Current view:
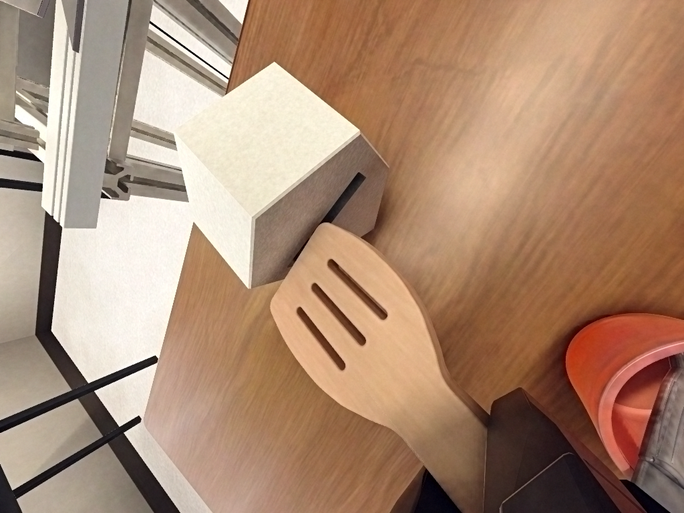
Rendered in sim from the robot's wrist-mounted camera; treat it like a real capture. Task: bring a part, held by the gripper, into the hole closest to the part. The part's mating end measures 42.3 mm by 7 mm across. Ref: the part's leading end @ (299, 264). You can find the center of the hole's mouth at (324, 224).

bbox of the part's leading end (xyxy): [267, 219, 333, 303]
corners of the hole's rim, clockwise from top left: (358, 171), (366, 177), (298, 265), (286, 267)
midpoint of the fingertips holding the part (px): (504, 482)
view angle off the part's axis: 54°
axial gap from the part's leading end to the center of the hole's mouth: 5 mm
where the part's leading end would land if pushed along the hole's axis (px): (291, 255)
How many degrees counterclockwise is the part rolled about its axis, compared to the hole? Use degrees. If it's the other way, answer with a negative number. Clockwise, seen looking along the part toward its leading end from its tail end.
-4
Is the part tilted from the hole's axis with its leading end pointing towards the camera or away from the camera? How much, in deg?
16° away
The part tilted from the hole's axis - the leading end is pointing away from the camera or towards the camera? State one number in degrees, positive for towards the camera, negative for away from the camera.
-16
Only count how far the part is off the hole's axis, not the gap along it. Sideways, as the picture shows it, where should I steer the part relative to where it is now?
Further right
